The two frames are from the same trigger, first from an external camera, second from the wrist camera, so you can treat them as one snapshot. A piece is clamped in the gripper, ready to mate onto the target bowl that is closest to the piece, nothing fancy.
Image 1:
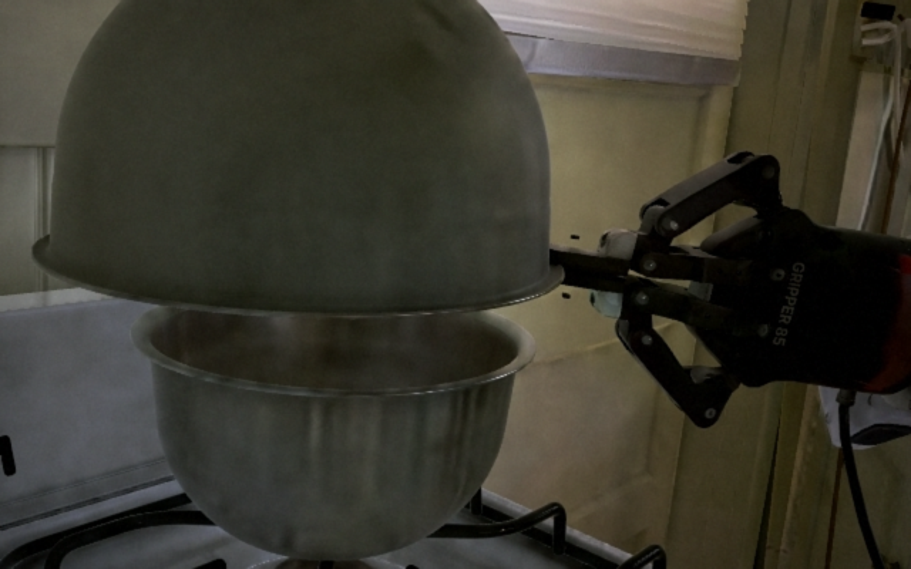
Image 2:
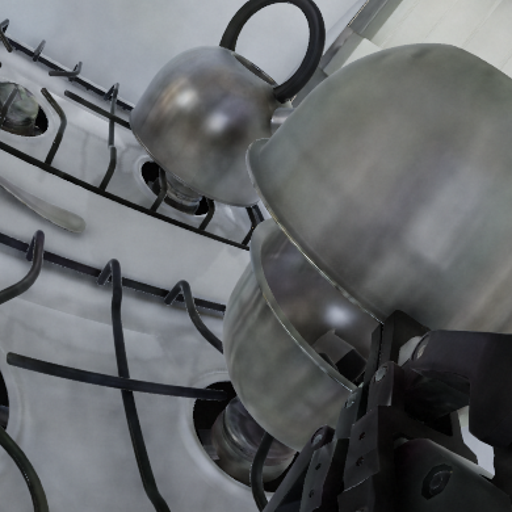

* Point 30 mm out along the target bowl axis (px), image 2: [408, 277]
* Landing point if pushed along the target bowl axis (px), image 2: [361, 290]
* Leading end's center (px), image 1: [310, 253]
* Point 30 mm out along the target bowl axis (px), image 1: [342, 262]
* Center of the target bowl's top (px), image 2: [377, 311]
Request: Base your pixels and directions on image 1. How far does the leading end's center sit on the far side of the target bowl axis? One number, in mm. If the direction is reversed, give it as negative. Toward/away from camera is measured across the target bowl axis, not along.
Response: -13.2
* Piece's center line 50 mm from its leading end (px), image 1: [314, 134]
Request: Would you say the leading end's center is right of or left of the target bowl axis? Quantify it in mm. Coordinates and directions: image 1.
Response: Left, 14.0 mm
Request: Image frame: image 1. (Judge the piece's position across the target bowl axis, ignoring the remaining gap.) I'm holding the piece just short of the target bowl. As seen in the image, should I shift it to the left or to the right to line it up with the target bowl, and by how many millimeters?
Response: To the right, 14.0 mm
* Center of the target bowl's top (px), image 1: [339, 327]
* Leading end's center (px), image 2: [396, 249]
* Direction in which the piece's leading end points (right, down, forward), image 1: [-0.07, 0.97, 0.22]
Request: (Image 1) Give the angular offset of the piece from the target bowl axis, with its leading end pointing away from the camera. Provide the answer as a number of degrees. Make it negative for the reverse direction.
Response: 0
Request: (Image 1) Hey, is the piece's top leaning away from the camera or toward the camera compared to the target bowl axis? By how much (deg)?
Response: 0 deg
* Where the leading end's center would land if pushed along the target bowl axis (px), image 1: [306, 334]
